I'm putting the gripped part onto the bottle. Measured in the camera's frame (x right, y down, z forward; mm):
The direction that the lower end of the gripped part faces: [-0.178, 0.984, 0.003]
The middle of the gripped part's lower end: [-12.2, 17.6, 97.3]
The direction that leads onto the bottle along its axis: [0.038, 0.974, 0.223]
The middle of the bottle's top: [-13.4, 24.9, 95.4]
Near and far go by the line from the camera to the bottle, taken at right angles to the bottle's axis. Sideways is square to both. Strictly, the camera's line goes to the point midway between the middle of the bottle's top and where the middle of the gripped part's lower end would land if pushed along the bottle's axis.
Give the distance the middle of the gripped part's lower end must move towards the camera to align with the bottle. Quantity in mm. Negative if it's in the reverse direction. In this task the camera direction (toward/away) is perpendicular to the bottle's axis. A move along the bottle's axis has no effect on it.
3.2

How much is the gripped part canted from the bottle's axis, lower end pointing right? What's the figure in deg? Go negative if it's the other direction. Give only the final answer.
-14

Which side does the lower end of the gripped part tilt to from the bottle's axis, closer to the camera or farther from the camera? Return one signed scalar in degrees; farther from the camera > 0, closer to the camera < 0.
-11
